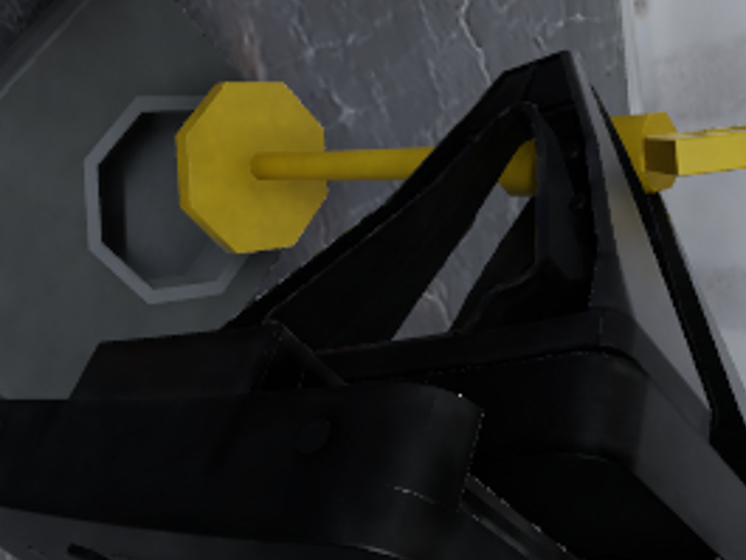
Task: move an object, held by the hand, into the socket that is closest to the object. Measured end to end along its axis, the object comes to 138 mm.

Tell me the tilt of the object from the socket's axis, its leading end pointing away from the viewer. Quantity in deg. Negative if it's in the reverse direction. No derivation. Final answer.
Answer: -1
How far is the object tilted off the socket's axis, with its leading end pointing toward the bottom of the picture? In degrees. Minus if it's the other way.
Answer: 0
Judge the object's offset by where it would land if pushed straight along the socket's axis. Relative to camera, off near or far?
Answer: Far
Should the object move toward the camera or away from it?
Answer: toward
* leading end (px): (248, 166)
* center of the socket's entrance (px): (179, 198)
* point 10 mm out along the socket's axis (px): (202, 200)
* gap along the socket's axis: 0.005 m
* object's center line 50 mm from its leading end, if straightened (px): (396, 166)
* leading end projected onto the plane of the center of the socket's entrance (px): (237, 166)
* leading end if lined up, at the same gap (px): (189, 199)
